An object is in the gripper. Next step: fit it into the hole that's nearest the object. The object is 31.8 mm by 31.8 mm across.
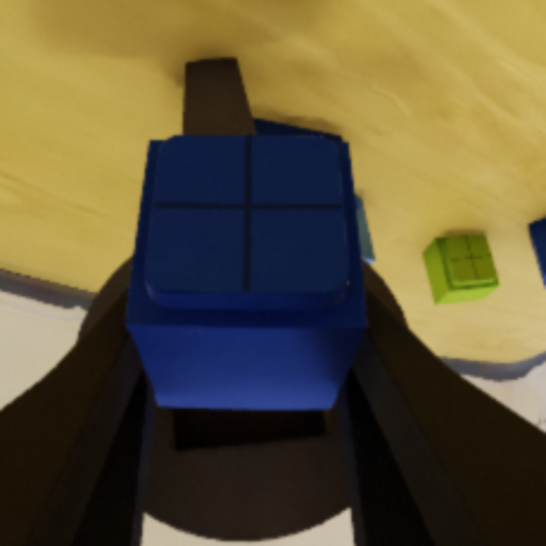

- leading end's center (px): (246, 331)
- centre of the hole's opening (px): (243, 367)
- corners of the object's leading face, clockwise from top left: (170, 259), (325, 260), (332, 409), (157, 406)
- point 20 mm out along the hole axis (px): (241, 343)
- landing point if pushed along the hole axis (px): (248, 367)

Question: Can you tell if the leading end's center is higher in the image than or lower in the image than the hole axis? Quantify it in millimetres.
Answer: 0.1 mm lower

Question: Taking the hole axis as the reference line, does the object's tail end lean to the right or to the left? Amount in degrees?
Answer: 1° right

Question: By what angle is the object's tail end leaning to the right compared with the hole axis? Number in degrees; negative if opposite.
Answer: 1

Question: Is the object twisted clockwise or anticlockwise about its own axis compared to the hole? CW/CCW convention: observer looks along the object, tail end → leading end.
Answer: clockwise

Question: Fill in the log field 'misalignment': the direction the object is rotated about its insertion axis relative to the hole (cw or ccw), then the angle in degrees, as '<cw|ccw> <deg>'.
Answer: cw 7

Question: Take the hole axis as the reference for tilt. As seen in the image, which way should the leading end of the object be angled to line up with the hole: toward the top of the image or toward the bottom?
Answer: top

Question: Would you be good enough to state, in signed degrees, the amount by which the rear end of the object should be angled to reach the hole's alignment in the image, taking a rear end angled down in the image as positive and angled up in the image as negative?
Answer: +5°
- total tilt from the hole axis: 6°
